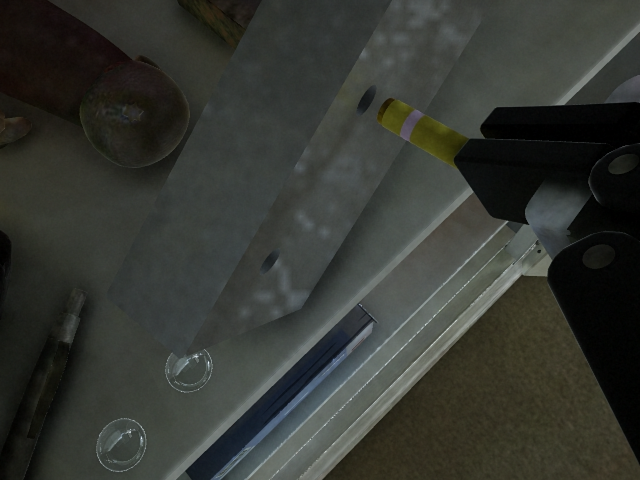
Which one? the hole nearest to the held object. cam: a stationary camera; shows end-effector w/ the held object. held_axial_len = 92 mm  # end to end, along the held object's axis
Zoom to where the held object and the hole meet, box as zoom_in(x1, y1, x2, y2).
zoom_in(350, 40, 520, 210)
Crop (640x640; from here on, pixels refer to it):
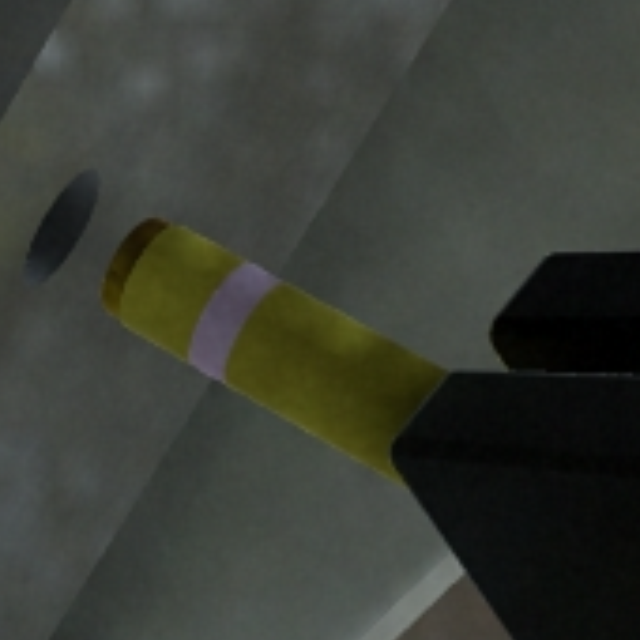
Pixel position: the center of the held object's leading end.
x=128, y=262
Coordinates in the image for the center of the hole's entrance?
x=62, y=228
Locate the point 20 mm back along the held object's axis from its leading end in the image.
x=363, y=394
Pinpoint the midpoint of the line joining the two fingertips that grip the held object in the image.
x=541, y=470
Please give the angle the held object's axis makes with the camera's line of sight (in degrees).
67°
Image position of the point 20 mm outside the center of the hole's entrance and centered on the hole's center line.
x=293, y=367
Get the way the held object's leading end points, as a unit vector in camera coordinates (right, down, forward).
[-0.76, -0.54, 0.36]
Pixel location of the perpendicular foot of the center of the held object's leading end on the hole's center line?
x=126, y=267
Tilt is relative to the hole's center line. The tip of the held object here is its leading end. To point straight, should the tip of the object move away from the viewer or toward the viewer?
toward
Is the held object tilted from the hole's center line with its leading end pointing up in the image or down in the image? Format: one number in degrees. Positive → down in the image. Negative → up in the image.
1
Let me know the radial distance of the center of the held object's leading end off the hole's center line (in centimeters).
0.0 cm
